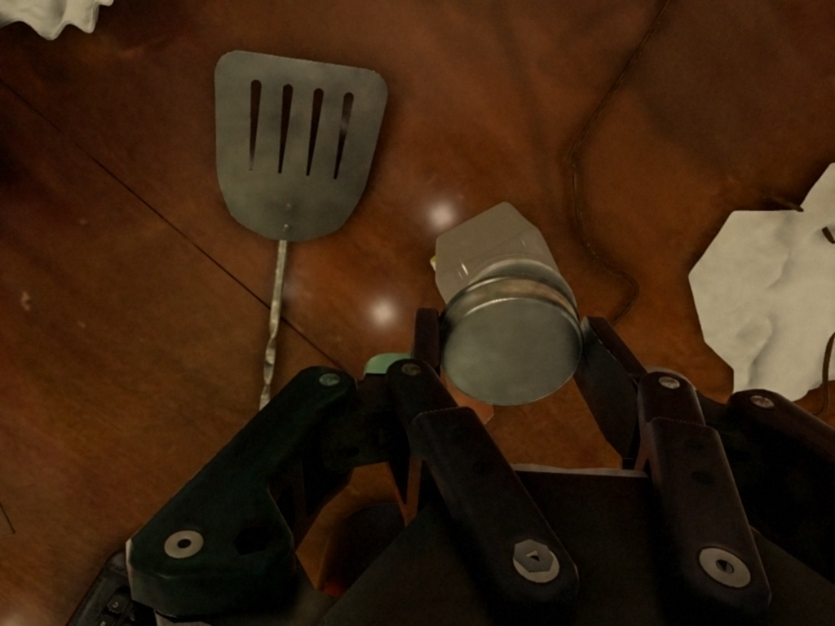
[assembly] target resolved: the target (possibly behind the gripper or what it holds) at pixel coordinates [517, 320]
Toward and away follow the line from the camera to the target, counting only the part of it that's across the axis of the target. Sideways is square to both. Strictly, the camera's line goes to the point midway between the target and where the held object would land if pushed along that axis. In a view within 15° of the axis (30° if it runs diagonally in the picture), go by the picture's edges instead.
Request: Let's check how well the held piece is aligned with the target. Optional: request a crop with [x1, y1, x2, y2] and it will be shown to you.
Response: [350, 220, 630, 500]
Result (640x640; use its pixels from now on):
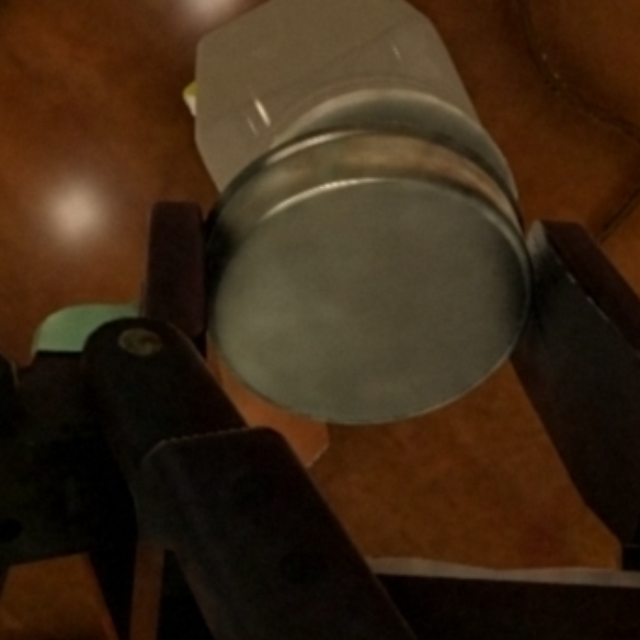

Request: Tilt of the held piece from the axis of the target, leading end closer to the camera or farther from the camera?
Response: Closer

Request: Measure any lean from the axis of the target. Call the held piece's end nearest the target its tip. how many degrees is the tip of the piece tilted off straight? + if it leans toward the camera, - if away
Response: +16°

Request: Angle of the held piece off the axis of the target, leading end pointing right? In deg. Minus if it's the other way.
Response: 8

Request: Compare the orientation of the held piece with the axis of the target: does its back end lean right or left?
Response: Left

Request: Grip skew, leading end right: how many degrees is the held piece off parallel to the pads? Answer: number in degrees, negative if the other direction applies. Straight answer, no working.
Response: 0

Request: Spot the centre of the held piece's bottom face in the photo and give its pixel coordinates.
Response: [358, 257]

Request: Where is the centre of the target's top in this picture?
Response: [383, 229]

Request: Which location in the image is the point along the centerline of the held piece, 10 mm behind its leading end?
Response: [367, 305]

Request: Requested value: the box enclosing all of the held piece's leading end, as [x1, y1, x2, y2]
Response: [197, 119, 523, 375]

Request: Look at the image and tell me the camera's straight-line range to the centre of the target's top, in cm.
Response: 17.5 cm

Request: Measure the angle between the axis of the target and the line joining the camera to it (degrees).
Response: 21°

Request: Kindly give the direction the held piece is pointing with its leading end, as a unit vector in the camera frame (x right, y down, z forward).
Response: [0.02, -0.59, 0.81]

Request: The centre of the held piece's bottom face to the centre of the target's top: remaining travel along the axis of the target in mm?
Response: 8.2 mm

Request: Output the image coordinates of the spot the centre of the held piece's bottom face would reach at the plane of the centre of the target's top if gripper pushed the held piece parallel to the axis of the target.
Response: [350, 237]

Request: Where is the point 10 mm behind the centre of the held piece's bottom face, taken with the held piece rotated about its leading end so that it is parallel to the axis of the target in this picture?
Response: [369, 284]
